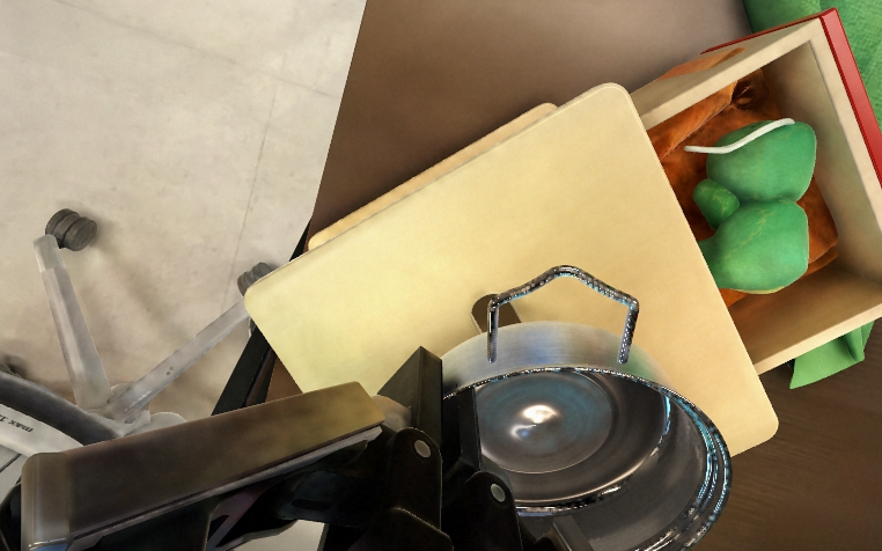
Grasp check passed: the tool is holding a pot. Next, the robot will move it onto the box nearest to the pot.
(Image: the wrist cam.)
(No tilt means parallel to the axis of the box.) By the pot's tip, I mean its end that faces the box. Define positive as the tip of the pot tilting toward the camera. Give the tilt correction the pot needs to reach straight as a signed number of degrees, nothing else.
-15
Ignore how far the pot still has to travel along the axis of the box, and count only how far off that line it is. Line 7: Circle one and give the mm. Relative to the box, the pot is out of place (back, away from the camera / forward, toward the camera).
Back, away from the camera, 12 mm
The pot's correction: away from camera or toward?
Toward the camera.
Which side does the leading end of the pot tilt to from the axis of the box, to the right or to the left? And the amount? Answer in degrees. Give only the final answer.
right, 6°
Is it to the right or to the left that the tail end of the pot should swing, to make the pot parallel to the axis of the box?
right
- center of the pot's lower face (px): (537, 422)
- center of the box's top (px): (518, 366)
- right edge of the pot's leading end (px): (668, 395)
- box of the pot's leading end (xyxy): [410, 318, 667, 503]
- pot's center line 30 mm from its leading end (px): (550, 500)
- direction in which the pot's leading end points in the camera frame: [0.03, -0.51, 0.86]
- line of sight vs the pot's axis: 47°
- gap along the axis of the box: 20 mm
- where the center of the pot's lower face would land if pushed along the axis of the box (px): (528, 393)
